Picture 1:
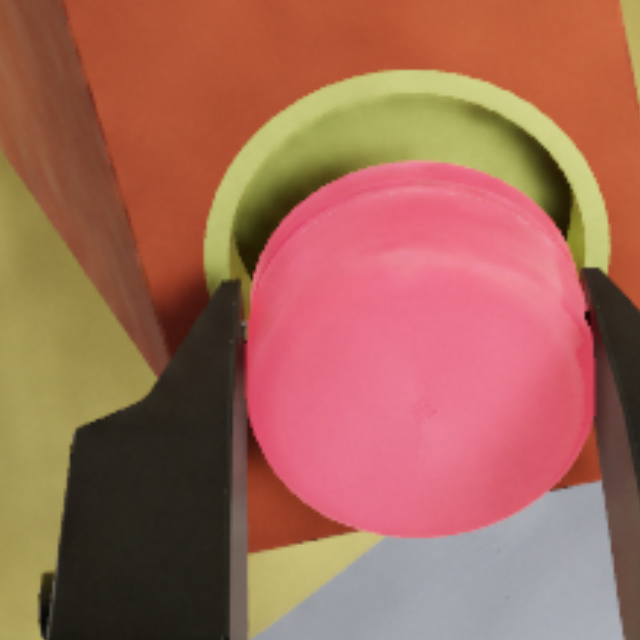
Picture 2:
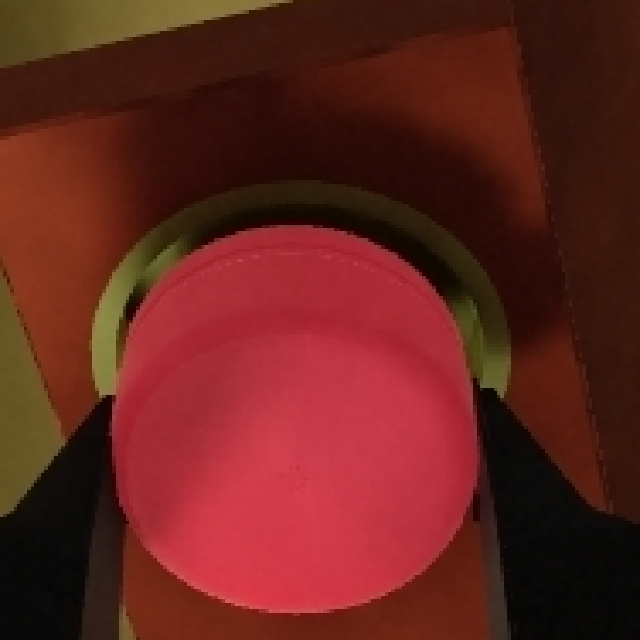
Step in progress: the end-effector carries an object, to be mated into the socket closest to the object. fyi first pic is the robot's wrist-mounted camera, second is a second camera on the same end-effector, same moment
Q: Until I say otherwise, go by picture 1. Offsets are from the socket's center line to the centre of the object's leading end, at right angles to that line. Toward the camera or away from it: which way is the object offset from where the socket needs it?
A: Away
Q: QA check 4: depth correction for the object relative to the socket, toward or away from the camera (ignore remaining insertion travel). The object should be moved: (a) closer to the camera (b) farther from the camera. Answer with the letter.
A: a
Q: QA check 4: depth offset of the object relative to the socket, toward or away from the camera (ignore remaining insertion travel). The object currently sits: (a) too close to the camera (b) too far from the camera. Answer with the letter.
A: b
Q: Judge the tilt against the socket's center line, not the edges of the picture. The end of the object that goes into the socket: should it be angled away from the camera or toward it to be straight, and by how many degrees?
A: Away from the camera, 4.0°
